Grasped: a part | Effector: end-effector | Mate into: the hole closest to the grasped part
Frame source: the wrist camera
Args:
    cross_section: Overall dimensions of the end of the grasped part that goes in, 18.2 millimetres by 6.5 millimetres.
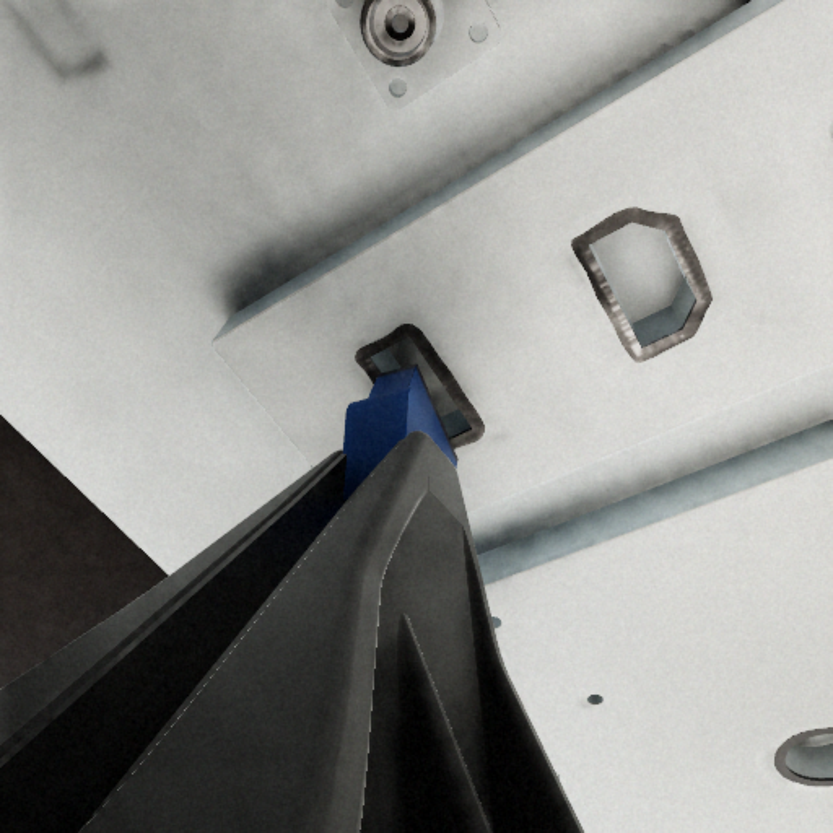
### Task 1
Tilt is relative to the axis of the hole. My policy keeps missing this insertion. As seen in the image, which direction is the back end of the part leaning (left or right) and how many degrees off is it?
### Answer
Left, 4 degrees
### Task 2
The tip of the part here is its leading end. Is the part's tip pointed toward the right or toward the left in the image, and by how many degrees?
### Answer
Toward the right, 4°
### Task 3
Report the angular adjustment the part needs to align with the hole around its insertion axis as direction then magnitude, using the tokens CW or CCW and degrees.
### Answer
CCW 10
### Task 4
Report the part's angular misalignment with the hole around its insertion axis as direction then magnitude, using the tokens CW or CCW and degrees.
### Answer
CW 10
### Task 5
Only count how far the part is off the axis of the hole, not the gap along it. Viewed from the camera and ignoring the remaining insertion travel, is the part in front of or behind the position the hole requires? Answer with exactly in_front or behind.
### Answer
behind
